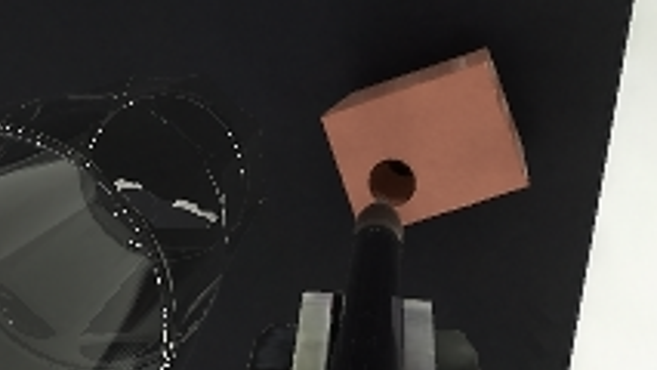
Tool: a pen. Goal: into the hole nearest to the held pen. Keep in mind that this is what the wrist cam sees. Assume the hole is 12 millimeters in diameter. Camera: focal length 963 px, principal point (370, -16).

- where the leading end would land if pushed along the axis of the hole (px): (384, 199)
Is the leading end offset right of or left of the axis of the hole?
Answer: left
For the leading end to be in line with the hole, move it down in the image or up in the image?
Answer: up
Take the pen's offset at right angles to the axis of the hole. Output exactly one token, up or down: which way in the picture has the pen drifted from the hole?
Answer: down
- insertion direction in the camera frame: [0.13, 0.00, 0.99]
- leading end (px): (381, 205)
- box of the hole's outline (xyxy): [368, 159, 415, 206]
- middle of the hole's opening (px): (392, 182)
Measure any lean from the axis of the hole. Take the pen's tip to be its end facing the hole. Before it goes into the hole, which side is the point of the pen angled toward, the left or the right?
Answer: It's angled toward the left.
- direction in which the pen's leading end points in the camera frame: [0.04, -0.02, 1.00]
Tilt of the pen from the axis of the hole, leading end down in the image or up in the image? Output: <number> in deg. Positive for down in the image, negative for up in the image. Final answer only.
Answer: -1
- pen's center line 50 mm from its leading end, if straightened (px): (350, 263)
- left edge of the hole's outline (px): (368, 182)
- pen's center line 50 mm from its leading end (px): (374, 269)
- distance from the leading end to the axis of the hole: 5 mm
